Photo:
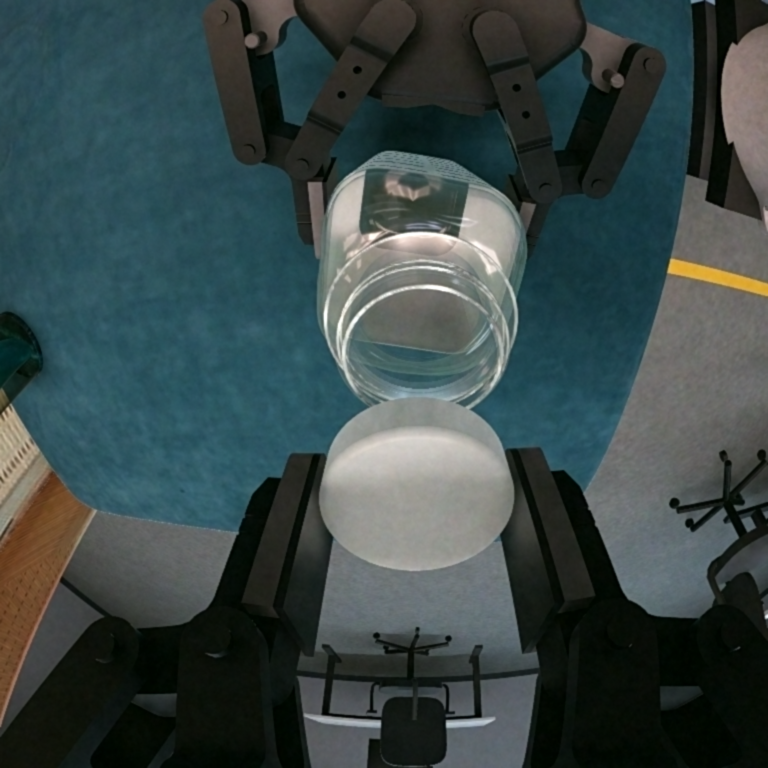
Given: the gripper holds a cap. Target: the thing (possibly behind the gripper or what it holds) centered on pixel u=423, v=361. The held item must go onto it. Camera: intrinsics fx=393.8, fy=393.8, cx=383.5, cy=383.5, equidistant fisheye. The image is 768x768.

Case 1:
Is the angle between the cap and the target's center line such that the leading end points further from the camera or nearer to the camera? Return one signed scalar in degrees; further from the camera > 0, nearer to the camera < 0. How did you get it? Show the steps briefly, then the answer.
Leading end at (416, 476)
10 mm back along its center line: (416, 507)
If it were straight, that would be at (416, 514)
The difference has a component of 5.3 px nearer to the camera
At about 2.87 px/mm, that's 5.3 / 2.87 = 1.8 mm
Its rear end leans asin(1.8 / 10) = 10° that way, so its leading end points further from the camera
Answer: 10
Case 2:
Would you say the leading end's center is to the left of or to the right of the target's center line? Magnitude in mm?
left, 2.1 mm
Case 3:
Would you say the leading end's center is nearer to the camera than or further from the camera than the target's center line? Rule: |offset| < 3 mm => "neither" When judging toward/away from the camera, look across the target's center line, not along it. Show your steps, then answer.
Leading end at (416, 476), target at (423, 361)
Gap along the axis ≈ 8.7 mm
Pushed straight on, it lands at (415, 447)
Its miss has a component of 85.2 px further from the camera
Scale that way ≈ 3.61 px/mm
Offset = 85.2 / 3.61 = 23.6 mm
Answer: further
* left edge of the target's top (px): (340, 364)
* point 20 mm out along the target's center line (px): (427, 432)
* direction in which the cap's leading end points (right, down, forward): [0.05, -0.43, 0.90]
